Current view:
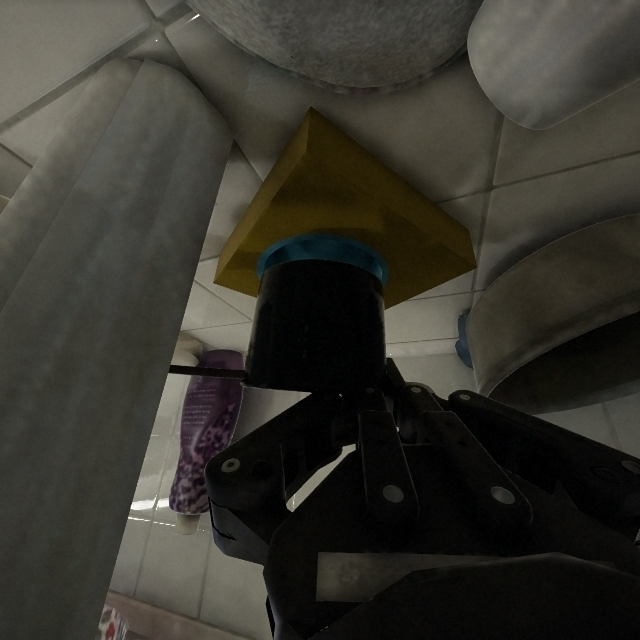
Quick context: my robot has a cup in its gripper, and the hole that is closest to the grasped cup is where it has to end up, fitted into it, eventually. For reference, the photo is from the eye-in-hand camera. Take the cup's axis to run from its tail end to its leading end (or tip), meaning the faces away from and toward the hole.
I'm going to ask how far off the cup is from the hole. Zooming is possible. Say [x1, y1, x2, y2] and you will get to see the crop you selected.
[200, 130, 500, 430]
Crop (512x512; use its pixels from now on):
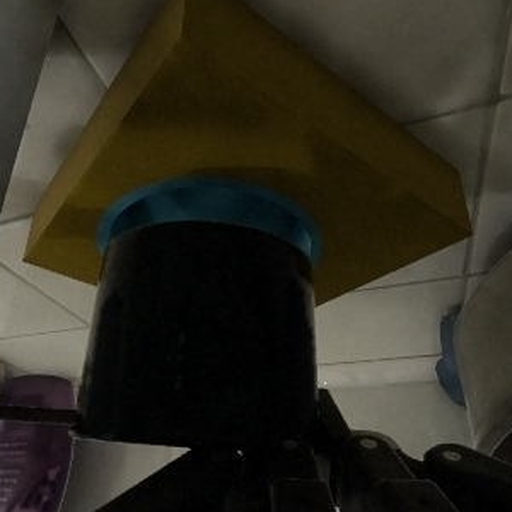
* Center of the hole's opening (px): (208,253)
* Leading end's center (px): (208,261)
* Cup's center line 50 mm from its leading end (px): (197,408)
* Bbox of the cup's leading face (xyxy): [107, 216, 310, 291]
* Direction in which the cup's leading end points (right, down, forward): [0.07, -0.97, 0.23]
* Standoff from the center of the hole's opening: 1.17 cm
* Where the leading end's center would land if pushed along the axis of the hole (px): (209,232)
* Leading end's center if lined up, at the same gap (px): (207,280)
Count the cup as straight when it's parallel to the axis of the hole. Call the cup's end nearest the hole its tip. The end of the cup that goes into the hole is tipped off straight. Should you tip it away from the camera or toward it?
away
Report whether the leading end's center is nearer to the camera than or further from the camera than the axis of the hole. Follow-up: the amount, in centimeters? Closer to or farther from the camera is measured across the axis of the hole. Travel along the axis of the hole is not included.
Nearer, 1.35 cm
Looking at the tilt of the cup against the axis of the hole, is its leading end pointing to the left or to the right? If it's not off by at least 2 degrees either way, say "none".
none
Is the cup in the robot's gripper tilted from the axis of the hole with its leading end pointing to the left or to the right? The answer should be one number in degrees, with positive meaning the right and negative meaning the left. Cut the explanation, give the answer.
1.1
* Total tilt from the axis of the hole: 11.3 degrees
